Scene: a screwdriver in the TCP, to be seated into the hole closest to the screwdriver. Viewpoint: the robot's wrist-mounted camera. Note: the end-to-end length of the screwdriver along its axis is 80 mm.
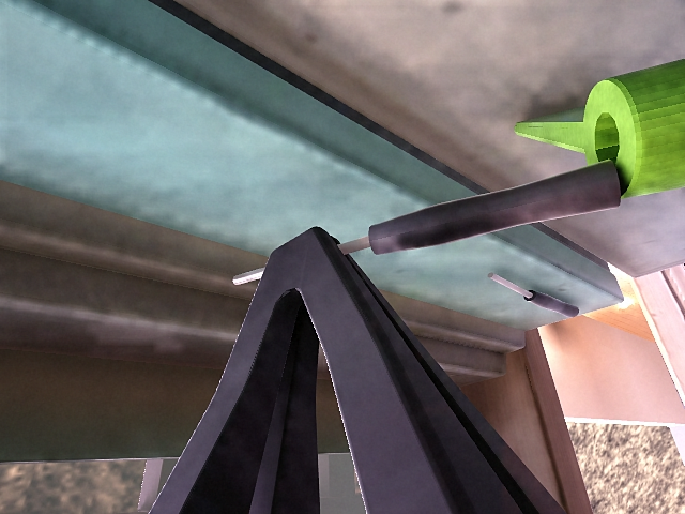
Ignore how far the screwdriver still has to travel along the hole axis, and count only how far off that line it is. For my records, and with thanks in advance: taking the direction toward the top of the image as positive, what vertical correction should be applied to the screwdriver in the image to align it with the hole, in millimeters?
+6 mm
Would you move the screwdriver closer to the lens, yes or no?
No
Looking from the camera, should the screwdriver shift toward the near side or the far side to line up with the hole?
Far side
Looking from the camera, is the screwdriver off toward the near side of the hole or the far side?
Near side
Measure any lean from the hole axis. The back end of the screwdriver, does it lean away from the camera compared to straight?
Yes
